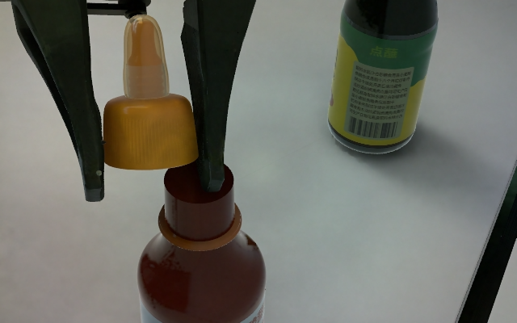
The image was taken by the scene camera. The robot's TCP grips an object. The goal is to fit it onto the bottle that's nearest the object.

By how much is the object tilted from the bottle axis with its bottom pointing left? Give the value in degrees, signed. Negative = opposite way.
-1
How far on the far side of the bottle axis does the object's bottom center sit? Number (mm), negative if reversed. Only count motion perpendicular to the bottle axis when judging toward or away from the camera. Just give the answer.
3.0
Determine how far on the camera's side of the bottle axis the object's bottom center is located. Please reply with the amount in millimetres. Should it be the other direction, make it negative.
-3.0
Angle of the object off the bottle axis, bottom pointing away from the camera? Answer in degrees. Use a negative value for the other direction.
-28
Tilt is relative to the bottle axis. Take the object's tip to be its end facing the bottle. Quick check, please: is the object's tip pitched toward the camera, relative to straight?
Yes
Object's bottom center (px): (151, 158)
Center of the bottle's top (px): (199, 179)
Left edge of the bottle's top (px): (163, 180)
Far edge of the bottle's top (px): (197, 156)
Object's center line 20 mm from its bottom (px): (148, 101)
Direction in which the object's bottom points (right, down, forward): [0.02, 0.97, 0.24]
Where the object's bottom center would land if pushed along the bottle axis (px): (152, 175)
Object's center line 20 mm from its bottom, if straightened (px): (148, 113)
